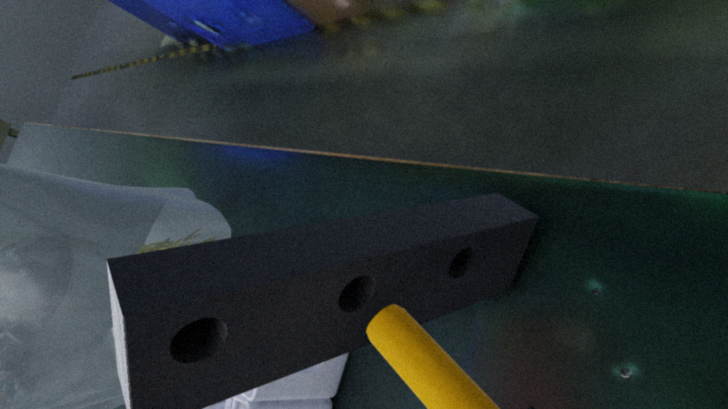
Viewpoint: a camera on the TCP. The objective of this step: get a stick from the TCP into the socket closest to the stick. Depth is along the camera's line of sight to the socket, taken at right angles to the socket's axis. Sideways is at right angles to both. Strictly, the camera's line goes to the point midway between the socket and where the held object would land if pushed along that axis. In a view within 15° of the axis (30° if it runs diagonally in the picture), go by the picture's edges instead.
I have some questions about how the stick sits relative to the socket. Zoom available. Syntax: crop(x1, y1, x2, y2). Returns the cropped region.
crop(220, 179, 450, 409)
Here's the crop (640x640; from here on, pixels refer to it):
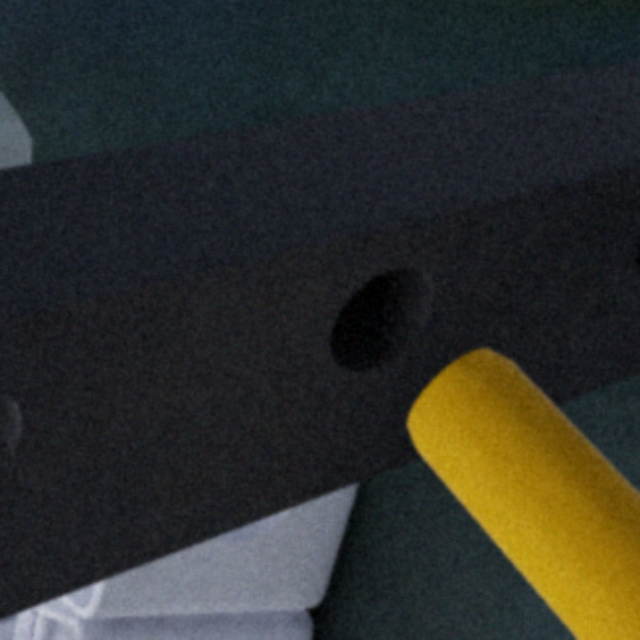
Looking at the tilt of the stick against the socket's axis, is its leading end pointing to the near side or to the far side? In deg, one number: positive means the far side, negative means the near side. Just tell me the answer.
-12
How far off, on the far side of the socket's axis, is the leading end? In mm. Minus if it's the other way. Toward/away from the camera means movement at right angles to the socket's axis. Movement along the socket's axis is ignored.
-2
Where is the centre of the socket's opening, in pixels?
x=383, y=320
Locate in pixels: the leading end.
x=451, y=390
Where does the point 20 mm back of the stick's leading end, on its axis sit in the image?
x=555, y=505
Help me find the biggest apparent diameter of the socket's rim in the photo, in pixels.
126
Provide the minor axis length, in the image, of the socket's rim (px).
74
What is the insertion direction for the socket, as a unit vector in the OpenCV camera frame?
[-0.56, -0.45, 0.69]
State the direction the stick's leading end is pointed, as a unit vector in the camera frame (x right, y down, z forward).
[-0.62, -0.57, 0.54]
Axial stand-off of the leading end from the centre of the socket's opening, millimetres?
18 mm
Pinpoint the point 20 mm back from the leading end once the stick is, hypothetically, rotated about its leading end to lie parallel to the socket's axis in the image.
x=548, y=494
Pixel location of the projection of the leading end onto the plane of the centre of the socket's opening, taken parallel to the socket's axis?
x=378, y=312
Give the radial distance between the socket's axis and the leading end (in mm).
2
